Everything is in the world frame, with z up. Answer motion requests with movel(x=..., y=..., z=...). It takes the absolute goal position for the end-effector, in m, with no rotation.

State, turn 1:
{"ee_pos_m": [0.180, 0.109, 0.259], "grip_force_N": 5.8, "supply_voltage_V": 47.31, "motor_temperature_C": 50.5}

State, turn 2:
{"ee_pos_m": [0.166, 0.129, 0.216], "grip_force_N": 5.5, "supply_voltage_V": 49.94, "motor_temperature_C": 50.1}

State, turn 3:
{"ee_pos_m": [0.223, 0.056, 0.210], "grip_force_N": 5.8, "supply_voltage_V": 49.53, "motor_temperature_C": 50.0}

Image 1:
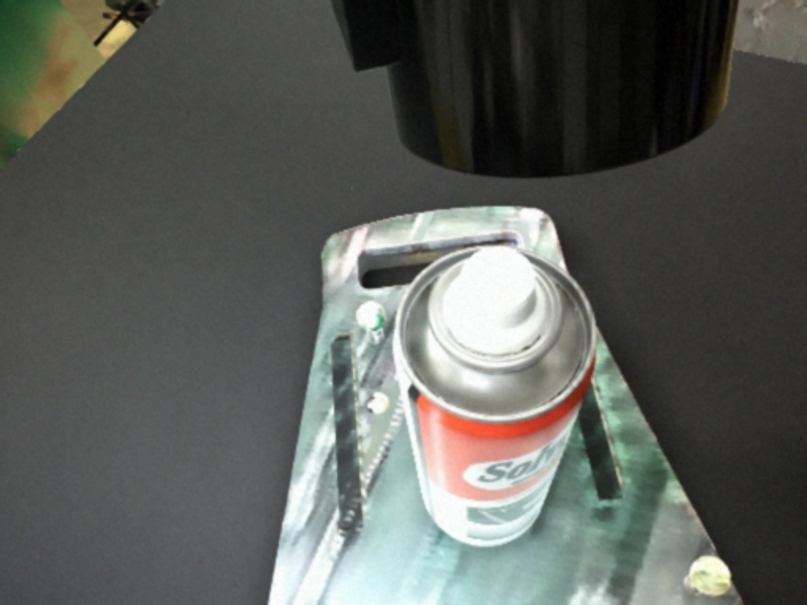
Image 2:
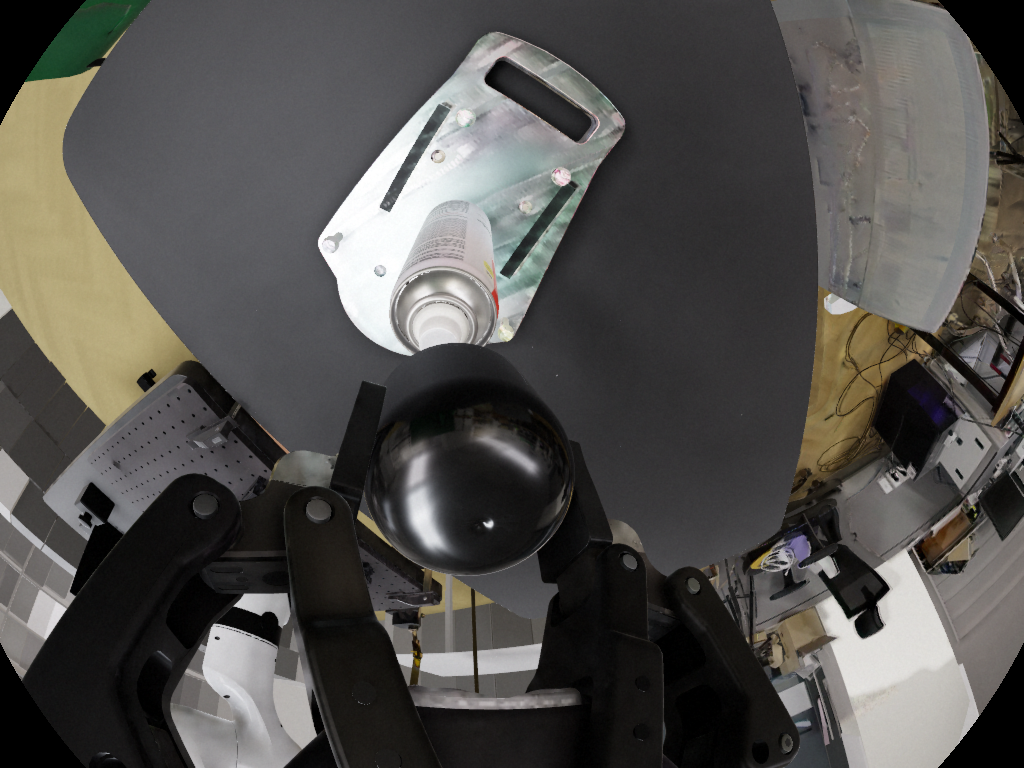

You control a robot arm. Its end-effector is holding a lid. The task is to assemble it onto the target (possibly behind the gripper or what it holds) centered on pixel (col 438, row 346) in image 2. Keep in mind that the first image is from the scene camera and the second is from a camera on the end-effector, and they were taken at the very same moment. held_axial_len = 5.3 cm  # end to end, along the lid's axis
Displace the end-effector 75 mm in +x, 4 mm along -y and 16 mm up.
movel(x=0.298, y=0.052, z=0.226)
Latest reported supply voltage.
49.53 V
